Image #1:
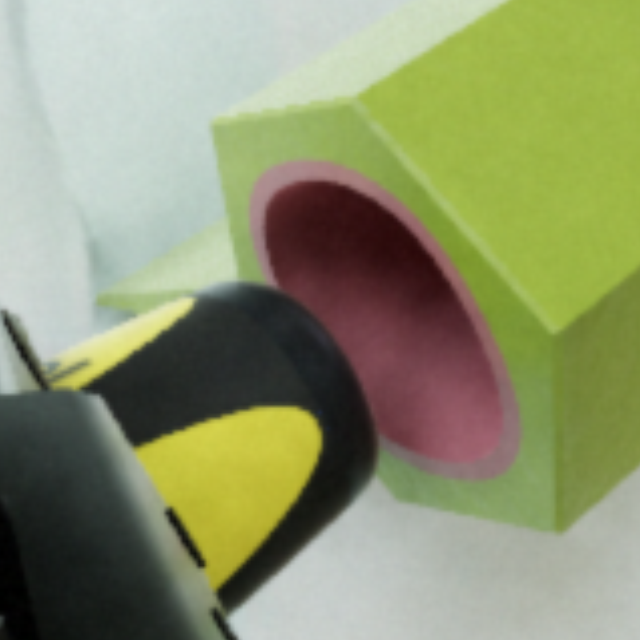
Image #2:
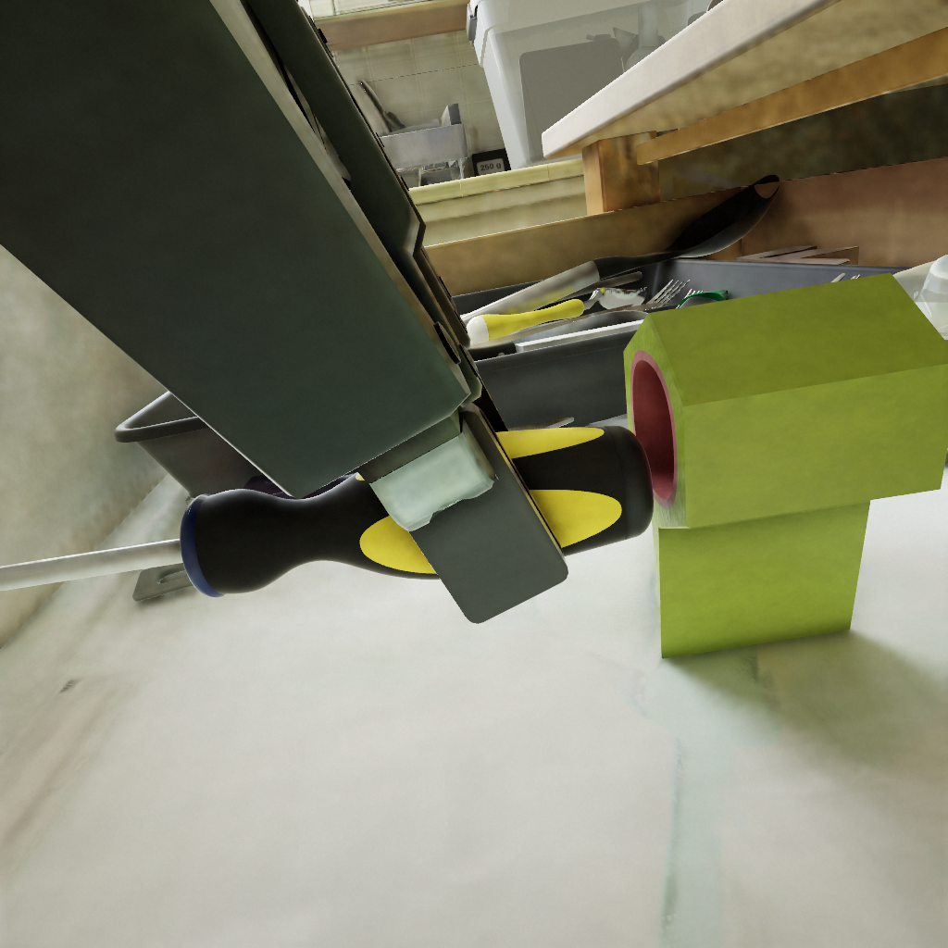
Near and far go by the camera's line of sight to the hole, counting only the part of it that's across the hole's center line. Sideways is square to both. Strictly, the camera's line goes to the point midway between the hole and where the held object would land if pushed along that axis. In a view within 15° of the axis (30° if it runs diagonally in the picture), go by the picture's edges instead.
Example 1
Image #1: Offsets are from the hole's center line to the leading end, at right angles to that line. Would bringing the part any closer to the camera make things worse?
No

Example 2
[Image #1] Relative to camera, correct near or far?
Near
